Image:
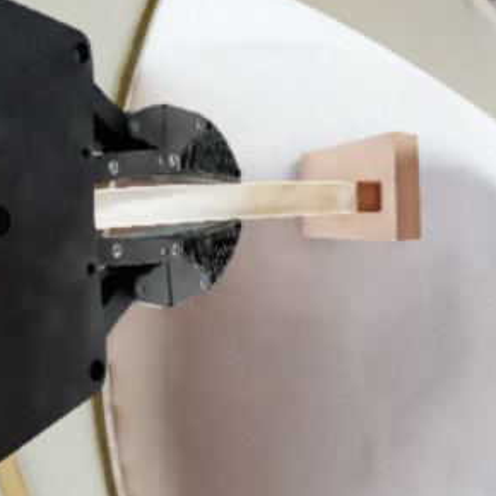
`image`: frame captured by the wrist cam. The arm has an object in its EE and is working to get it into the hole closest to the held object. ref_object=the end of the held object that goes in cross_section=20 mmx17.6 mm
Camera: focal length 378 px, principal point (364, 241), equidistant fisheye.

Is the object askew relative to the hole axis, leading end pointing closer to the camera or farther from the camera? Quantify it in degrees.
12° closer
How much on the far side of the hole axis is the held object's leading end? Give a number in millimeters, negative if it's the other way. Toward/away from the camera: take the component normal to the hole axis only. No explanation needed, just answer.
14.8
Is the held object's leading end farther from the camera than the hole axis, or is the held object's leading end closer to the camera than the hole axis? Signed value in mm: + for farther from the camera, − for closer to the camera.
14.8
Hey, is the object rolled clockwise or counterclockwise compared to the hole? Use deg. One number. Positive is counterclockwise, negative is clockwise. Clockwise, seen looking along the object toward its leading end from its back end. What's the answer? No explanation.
-7
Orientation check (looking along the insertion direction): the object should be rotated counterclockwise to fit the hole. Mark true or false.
True
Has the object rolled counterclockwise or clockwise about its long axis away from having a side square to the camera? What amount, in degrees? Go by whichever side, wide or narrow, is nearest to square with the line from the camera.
5° clockwise
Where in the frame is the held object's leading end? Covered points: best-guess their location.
(345, 197)
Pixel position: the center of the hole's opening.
(368, 196)
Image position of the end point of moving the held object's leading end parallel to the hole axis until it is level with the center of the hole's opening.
(351, 197)
